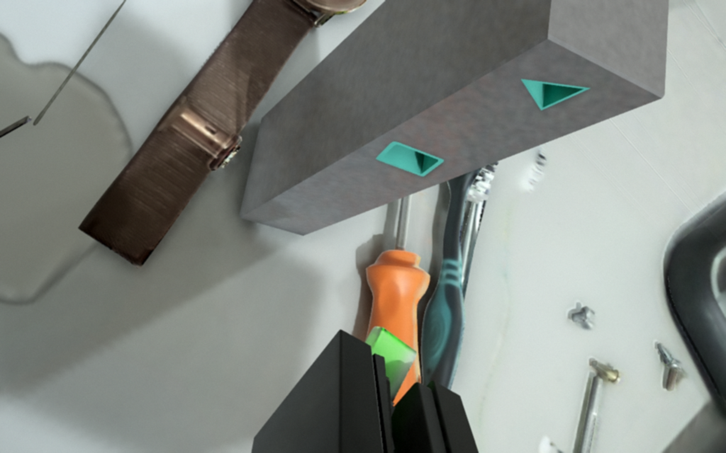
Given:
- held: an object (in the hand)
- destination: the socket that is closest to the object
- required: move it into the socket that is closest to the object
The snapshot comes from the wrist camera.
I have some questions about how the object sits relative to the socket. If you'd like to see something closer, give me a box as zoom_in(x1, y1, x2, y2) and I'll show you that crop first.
zoom_in(240, 123, 570, 453)
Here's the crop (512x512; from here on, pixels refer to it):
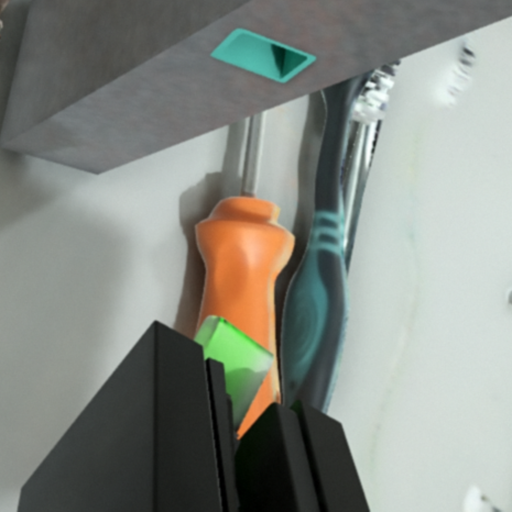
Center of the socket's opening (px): (262,57)
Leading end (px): (242,331)
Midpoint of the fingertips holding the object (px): (180,462)
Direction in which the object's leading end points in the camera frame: [0.48, -0.84, 0.26]
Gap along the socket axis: 36.1 mm
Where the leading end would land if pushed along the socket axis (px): (283,61)
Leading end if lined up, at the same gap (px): (220,327)

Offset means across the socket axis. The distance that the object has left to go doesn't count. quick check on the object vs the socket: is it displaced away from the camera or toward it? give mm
away from the camera, 0.6 mm

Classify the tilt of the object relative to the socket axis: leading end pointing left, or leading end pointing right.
Right

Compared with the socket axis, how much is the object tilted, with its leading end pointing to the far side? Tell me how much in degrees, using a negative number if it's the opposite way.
1.8

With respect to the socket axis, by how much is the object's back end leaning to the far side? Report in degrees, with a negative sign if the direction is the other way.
-1.8
